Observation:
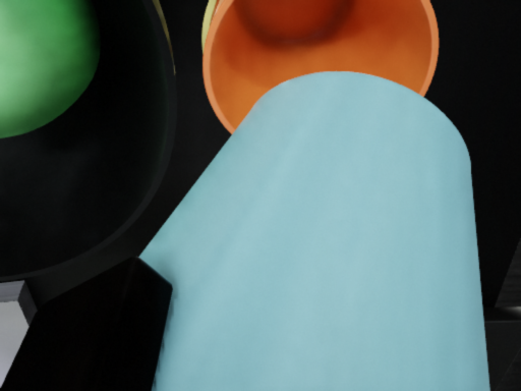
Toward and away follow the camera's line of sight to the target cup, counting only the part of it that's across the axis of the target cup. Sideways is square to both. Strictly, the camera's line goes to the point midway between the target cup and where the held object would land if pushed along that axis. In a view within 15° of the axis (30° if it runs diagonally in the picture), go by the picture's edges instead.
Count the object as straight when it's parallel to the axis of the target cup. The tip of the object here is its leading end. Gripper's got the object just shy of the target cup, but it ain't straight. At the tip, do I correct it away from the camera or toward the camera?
Away
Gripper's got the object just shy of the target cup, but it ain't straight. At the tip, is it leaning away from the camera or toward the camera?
Toward
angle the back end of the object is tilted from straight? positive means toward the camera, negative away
-2°
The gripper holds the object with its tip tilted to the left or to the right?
The tip is tilted to the right.
